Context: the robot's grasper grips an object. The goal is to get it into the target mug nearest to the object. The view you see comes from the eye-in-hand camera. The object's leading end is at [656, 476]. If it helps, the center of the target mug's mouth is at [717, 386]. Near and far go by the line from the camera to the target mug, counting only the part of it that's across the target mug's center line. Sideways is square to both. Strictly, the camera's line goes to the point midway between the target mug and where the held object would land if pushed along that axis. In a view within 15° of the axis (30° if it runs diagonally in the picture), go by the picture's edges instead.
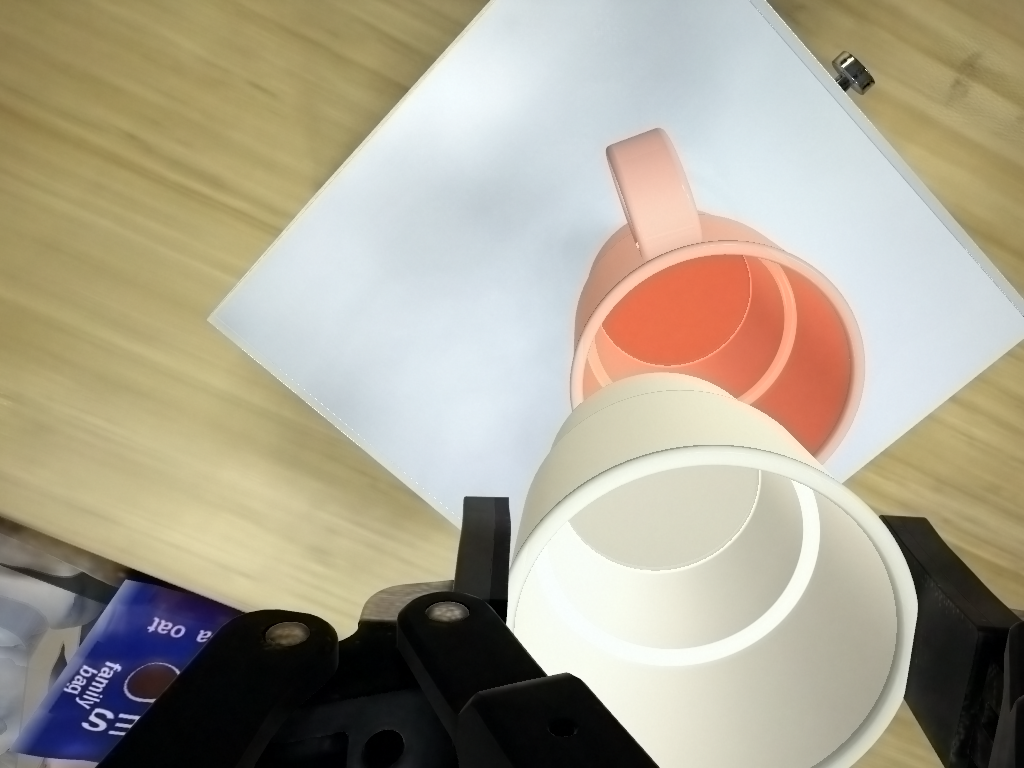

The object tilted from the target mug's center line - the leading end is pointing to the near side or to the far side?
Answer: Far side
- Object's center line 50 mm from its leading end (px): [690, 592]
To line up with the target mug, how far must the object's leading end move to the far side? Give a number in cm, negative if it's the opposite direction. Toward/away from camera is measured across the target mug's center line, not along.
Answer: -1.14
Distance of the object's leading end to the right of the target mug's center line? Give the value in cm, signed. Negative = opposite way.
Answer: -1.85
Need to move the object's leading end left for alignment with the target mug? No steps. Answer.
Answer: No
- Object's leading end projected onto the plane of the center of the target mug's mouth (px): [652, 460]
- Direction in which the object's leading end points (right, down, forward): [0.03, -0.29, 0.96]
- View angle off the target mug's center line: 26°
